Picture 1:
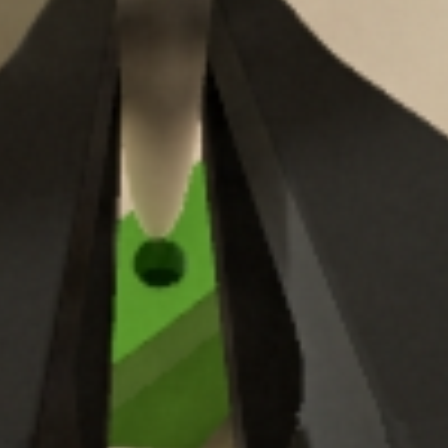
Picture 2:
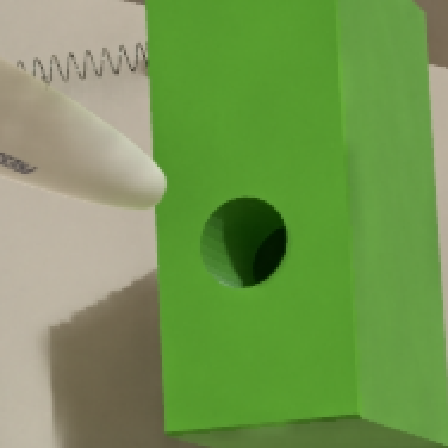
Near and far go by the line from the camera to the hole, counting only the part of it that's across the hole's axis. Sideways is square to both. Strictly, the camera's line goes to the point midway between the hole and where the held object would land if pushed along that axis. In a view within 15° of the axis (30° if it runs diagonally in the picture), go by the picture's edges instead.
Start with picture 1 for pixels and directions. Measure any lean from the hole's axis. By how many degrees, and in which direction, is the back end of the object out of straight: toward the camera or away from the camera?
3°, toward the camera
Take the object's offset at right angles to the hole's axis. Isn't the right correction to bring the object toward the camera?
No
